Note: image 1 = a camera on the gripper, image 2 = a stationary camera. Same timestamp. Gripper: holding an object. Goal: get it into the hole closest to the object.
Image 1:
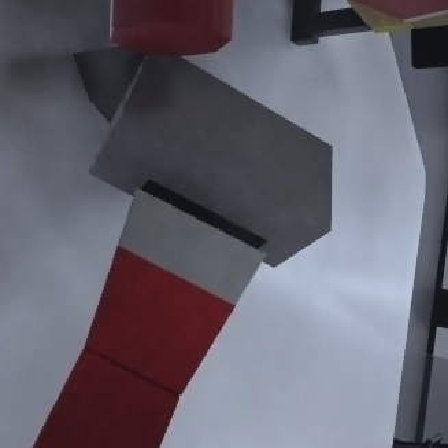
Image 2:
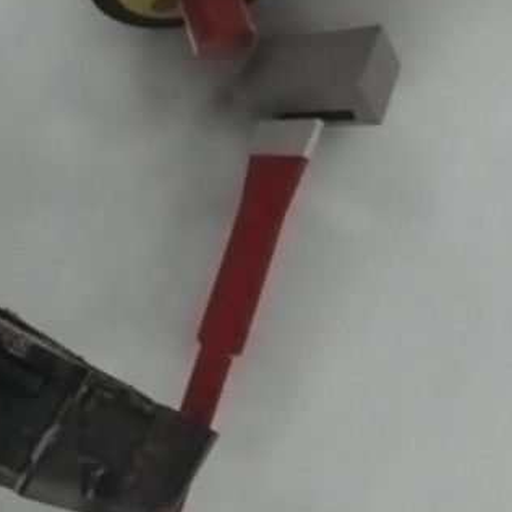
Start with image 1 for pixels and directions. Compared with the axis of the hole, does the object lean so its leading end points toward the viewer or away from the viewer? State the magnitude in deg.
Toward, 14°
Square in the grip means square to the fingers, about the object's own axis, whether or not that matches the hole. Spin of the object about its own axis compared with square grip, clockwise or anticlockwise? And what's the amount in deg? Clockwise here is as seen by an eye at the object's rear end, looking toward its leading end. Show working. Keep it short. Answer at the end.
Across its leading end, its midline runs from [136, 189] to [264, 255]
Square in the fingers, that would run from [138, 186] to [259, 258]
So it's rolled about 8° anticlockwise
Answer: Anticlockwise, 8°
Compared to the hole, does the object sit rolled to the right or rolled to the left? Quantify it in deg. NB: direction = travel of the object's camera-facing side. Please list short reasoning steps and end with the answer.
Across its leading end, its midline runs from [136, 189] to [264, 255]
Matched to the hole, that would run from [138, 185] to [258, 258]
So it's rolled about 10° to the left
Answer: Left, 10°
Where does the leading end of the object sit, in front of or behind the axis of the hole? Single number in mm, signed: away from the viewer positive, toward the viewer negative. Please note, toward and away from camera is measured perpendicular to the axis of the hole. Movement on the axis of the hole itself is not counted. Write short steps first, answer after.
Image 1: leading end at [200, 222], hole at [205, 216]
Image 2: leading end at [289, 121], hole at [313, 116]
Let g be the gap along the axis, d the offset away from image 1's camera, and s the offset to the right in image 1
s ≈ -0.6 mm
In image 1 it looks 1.5 mm out along the axis: 0.78 g + 0.62 d = 1.5
In image 2 it looks -6.4 mm across the axis (right is positive): 0.88 d + 0.48 s = -6.4
Solving: g = 7.4 mm, d = -6.9 mm
Answer: -6.9
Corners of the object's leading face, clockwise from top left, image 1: [137, 186], [267, 253], [261, 257], [135, 192]
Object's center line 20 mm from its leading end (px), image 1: [156, 317]
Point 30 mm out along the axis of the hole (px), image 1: [174, 347]
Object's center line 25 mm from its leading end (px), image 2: [266, 196]
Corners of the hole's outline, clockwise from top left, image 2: [273, 113], [351, 110], [357, 119], [279, 122]
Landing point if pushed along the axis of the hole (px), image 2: [297, 104]
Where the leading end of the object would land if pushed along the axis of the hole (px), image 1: [206, 194]
